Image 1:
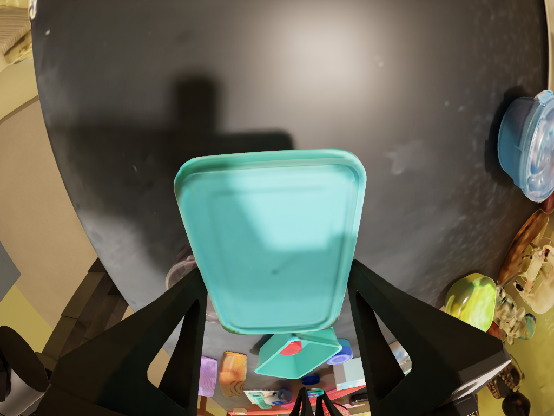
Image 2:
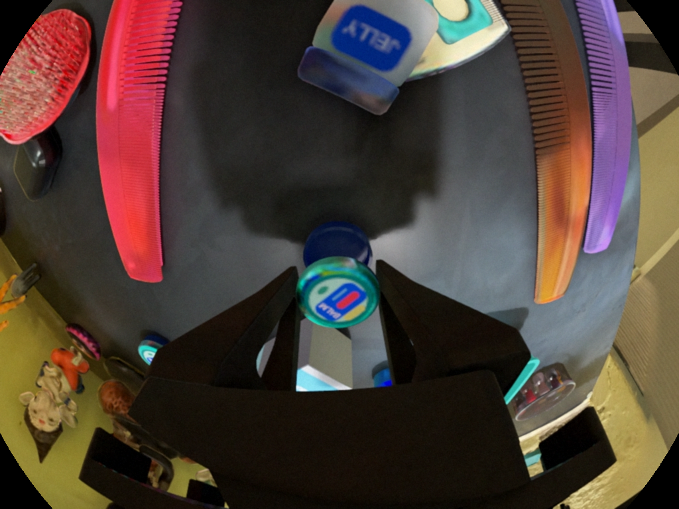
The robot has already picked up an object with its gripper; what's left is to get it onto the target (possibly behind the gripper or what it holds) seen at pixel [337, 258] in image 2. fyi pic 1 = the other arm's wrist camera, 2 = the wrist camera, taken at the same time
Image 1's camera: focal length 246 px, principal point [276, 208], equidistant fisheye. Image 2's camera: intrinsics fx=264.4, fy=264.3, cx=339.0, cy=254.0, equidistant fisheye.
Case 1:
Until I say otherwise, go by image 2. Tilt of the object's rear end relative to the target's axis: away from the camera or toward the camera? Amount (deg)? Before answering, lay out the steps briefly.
If it were straight, the object would be seen about 40° from end-on
It's seen about 40° from end-on
Its rear end leans 40 - 40 = 0°
Final answer: 0 deg

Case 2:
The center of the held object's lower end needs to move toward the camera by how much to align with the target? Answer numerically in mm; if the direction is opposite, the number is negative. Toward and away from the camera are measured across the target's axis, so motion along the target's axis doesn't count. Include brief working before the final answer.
Image 2: leading end at [338, 291], target at [337, 258]
Image 1: leading end at [313, 391], target at [311, 382]
Let g be the gap along the axis, d the offset away from image 2's camera, and s the offset to the right in image 2
s ≈ 0.6 mm
In image 2 it looks 14.6 mm out along the axis: 0.55 g + 0.84 d = 14.6
In image 1 it looks 18.0 mm out along the axis: 0.95 g - 0.25 d - 0.21 s = 18.0
Solving: g = 20.2 mm, d = 4.2 mm
Final answer: 4.2

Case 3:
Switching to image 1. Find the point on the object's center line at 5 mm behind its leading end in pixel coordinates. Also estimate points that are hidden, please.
[313, 394]

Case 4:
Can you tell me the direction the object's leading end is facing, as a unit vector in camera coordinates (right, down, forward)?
[0.01, -0.50, 0.87]

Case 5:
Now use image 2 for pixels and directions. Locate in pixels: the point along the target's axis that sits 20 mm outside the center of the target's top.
[336, 283]

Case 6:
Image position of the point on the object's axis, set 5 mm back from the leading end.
[338, 298]

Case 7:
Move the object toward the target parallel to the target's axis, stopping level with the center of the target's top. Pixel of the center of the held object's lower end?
[338, 265]

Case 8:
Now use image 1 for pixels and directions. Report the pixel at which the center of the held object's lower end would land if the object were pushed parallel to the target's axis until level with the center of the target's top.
[312, 381]

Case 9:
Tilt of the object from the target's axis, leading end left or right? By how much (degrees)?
2 deg right
